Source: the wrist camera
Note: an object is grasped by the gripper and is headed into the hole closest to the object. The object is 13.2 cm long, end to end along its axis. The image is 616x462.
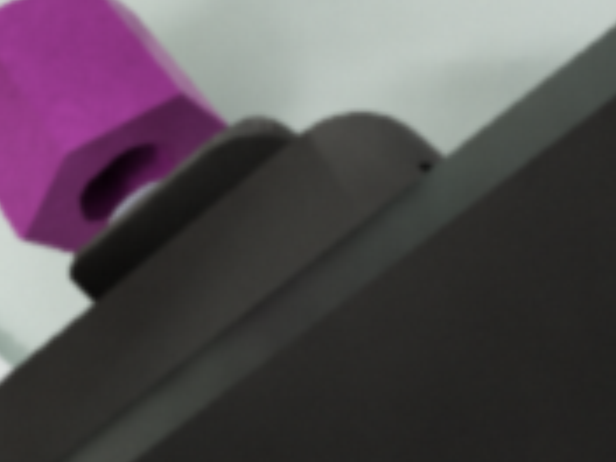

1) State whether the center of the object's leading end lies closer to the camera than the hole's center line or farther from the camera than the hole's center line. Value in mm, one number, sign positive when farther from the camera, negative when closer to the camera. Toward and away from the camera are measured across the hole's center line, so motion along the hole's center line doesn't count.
0.2
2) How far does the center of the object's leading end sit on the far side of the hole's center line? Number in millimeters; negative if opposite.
0.2
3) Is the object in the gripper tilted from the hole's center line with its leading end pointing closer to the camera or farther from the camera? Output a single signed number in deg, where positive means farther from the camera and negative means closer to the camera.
-7
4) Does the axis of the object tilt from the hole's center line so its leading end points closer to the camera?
yes
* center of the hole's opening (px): (128, 182)
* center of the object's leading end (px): (138, 198)
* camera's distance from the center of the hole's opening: 15.1 cm
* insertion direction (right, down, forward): [-0.52, -0.71, 0.47]
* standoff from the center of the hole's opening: 3.7 mm
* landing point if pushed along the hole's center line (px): (128, 183)
